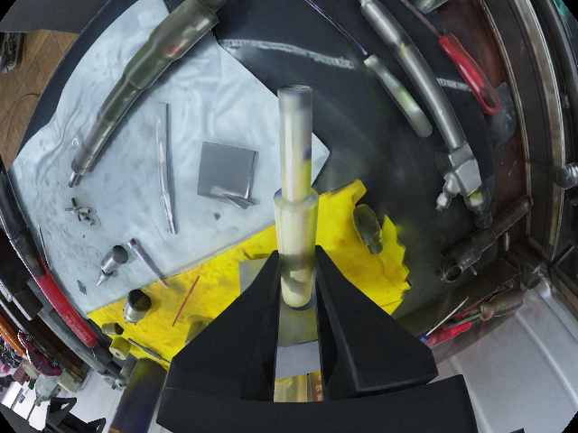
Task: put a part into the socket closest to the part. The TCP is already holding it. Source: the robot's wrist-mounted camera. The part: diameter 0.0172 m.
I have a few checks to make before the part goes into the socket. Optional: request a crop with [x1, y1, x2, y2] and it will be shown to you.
[210, 170, 380, 340]
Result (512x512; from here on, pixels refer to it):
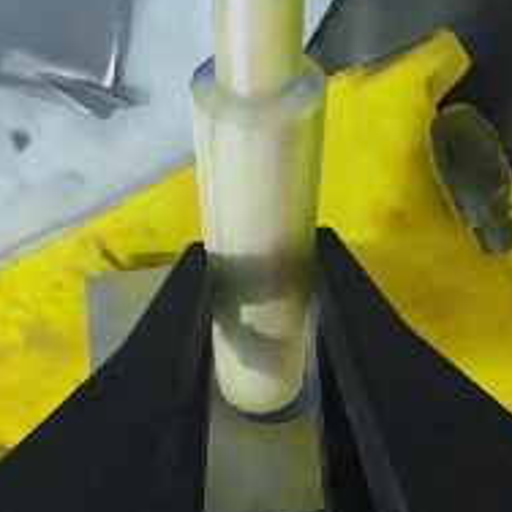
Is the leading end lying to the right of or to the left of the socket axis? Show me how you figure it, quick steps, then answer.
Leading end at (259, 377), socket at (270, 390)
Gap along the axis ≈ 4.0 mm
Pushed straight in, it lands at (260, 390)
Its miss has a component of 10.3 px to the left
Scale that way ≈ 4.81 px/mm
Offset = 10.3 / 4.81 = 2.1 mm
So: left
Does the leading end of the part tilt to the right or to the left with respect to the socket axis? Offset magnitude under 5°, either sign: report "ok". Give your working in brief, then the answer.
Leading end at (259, 377)
50 mm back along its center line: (260, 221)
If it were straight, that would be at (255, 162)
The difference has a component of 4.1 px to the right
At about 6.3 px/mm, that's 4.1 / 6.3 = 0.7 mm
Its rear end leans asin(0.7 / 50) = 1° that way, so its leading end points to the left
So: ok
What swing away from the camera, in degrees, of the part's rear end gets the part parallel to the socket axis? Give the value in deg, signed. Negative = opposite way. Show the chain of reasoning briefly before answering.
If it were straight, the part would be seen about 45° from end-on
It's seen about 28° from end-on
Its rear end leans 45 - 28 = 17° nearer to the camera, so its leading end points further from the camera
So: 17
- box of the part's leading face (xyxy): [217, 341, 302, 414]
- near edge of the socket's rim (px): (271, 424)
